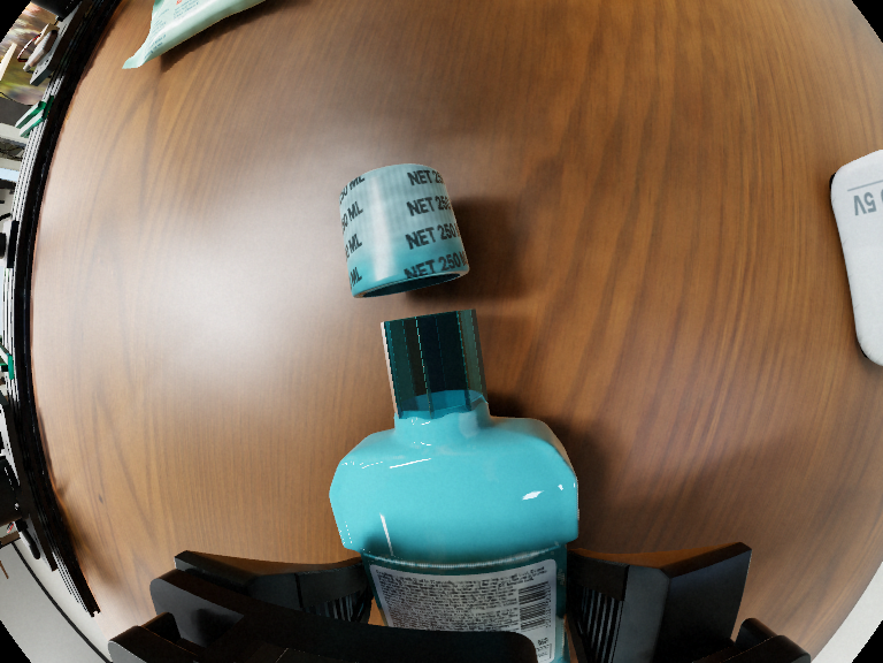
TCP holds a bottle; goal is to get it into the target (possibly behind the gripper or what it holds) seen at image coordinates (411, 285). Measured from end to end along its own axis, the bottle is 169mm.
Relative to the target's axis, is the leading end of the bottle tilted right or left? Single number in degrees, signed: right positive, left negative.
4.1
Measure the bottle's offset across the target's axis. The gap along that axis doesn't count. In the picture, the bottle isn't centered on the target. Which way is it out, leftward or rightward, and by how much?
Rightward, 2.4 mm
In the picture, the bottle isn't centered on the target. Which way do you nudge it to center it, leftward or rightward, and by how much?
Leftward, 2.4 mm
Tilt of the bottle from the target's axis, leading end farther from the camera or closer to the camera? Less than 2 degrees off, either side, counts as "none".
none
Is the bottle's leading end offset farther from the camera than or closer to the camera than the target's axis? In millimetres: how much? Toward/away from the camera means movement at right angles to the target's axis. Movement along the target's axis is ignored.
Unclear from this view: somewhere between 0.0 mm and 14.0 mm farther. A closer look or another angle would help.
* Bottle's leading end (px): [426, 315]
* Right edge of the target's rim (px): [460, 274]
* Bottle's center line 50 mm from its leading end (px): [451, 480]
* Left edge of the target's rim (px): [362, 296]
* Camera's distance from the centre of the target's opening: 10.0 cm
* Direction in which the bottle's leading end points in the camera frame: [-0.15, -0.99, -0.03]
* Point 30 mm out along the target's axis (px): [434, 391]
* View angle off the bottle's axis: 89.0 degrees
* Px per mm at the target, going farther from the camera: 0.4
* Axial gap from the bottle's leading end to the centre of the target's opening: 9.0 mm
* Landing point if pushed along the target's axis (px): [419, 284]
